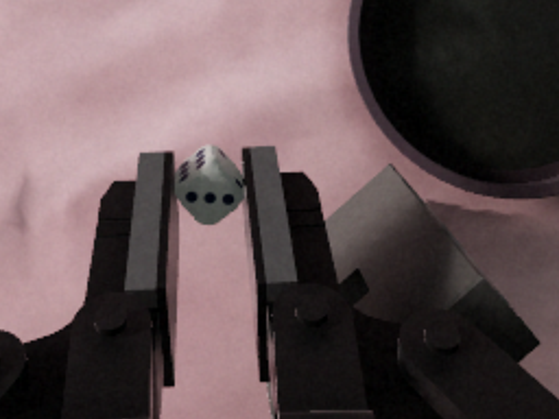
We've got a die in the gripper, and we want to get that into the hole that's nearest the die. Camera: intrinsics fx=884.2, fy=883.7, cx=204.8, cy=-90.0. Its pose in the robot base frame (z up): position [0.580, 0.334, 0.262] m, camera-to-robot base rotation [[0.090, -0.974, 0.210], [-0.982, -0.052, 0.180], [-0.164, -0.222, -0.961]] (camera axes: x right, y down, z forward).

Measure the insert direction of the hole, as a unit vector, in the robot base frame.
[-0.68, -0.68, -0.26]

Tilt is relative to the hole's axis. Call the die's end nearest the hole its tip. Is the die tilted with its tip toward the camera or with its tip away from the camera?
It's tilted 10° with its tip away from the camera.

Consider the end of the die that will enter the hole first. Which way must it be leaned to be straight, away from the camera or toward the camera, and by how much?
Toward the camera, 10°

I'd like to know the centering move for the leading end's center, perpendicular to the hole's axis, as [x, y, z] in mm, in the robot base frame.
[3.5, -2.9, -1.6]

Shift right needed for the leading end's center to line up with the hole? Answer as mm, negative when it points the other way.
5

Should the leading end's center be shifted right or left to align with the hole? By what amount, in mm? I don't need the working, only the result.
5 mm right

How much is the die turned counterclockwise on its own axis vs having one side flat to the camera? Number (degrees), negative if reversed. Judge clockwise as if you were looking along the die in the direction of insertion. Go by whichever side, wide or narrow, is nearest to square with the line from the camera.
-18
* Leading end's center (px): (226, 203)
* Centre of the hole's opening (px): (340, 298)
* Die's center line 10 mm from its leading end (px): (194, 167)
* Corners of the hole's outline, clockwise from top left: (313, 306), (358, 267), (369, 291), (321, 333)
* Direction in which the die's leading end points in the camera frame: [0.63, 0.76, 0.15]
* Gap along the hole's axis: 30 mm
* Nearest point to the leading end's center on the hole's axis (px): (243, 186)
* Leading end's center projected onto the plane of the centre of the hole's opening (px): (324, 317)
